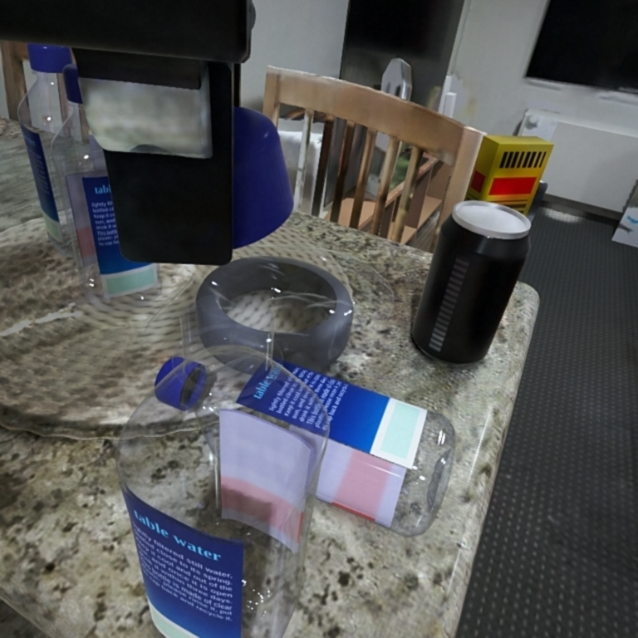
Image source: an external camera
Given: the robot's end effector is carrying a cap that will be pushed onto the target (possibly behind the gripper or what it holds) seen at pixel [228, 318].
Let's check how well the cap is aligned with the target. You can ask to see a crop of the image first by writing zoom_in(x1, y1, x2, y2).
zoom_in(60, 150, 310, 400)
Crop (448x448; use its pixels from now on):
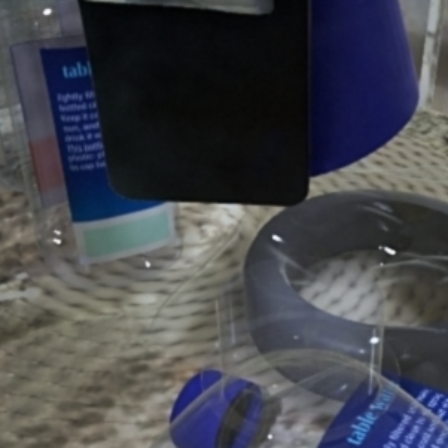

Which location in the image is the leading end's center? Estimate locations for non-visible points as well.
(302, 114)

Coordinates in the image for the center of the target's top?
(302, 301)

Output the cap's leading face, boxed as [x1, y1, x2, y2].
[184, 53, 419, 186]

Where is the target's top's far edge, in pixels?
(301, 255)

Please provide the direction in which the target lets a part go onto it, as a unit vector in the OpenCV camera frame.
[-0.11, 0.80, 0.58]

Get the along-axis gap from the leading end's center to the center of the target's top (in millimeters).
32 mm

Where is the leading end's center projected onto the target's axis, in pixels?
(301, 109)

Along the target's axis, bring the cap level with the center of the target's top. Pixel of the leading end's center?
(302, 307)

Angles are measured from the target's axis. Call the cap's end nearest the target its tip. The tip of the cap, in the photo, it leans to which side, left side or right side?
right

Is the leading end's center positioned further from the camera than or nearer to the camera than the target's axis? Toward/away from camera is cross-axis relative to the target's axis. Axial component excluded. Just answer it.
Nearer

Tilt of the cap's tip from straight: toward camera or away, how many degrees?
Away, 5.7°

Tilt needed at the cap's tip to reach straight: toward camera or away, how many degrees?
Toward, 5.7°

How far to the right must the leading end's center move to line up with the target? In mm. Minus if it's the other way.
0
